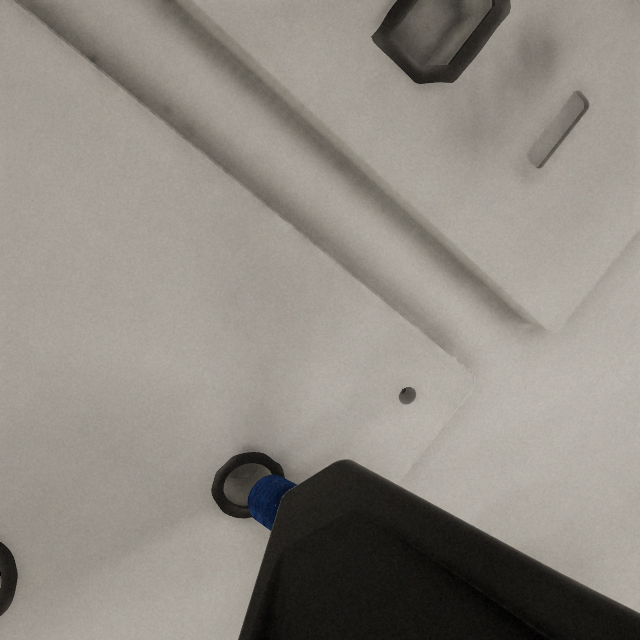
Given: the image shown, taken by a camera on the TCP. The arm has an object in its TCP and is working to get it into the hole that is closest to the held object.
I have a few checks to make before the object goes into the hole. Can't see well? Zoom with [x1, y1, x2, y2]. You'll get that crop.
[170, 410, 310, 550]
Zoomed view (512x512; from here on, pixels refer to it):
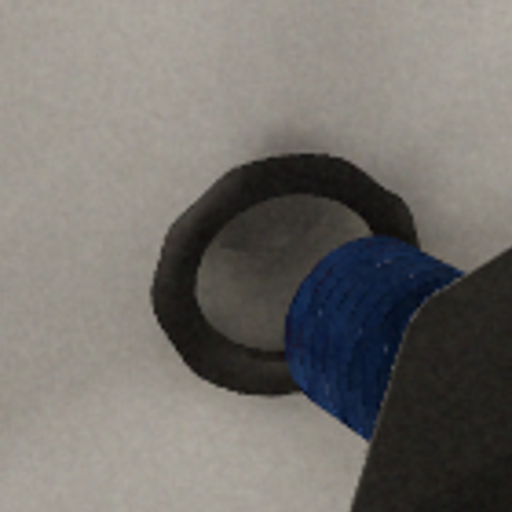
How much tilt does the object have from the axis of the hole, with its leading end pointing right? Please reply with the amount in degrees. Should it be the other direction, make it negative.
-18
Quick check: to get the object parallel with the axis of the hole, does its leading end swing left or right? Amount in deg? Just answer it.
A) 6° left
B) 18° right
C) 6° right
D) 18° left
B
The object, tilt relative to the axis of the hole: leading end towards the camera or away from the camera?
Away
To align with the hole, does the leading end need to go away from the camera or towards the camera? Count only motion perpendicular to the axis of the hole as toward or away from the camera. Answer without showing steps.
Towards
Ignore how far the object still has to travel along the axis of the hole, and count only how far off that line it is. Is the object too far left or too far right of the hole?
right
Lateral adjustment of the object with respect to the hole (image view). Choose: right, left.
Left
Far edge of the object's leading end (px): (392,401)
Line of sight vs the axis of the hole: 33°
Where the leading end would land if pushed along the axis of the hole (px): (346,280)
